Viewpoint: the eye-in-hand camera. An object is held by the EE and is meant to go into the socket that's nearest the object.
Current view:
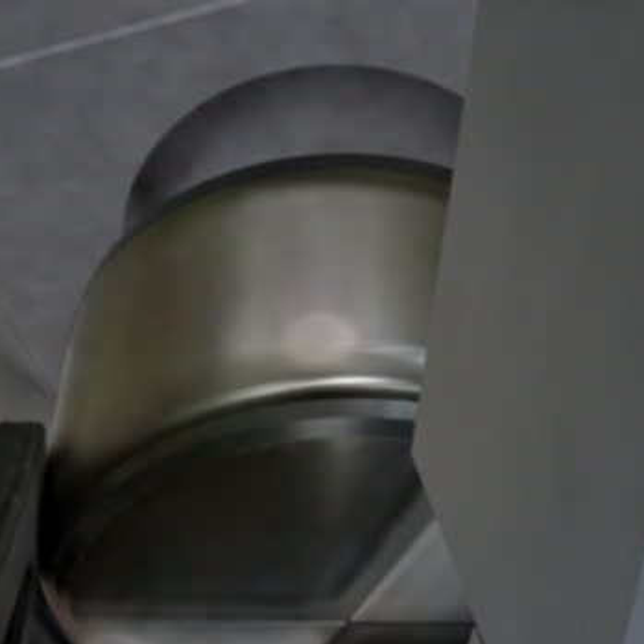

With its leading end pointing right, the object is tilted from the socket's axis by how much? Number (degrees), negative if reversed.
0.4

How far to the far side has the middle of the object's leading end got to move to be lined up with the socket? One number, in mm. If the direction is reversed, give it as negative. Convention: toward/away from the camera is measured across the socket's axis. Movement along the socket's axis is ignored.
16.5

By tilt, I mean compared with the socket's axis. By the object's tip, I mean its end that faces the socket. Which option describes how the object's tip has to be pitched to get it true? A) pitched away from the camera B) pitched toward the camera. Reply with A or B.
A

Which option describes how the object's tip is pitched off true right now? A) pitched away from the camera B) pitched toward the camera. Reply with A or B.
B

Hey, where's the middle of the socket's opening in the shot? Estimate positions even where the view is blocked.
(335,253)

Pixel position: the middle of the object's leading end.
(341,373)

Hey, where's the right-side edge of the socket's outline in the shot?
(546,246)

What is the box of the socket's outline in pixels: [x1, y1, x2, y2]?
[123, 64, 546, 403]

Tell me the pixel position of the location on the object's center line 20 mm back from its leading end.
(344,491)

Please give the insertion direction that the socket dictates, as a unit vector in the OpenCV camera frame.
[-0.02, -0.69, 0.73]

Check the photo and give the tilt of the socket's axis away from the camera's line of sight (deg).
38.0°

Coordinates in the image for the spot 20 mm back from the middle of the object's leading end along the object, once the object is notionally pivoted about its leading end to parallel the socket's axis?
(345,487)
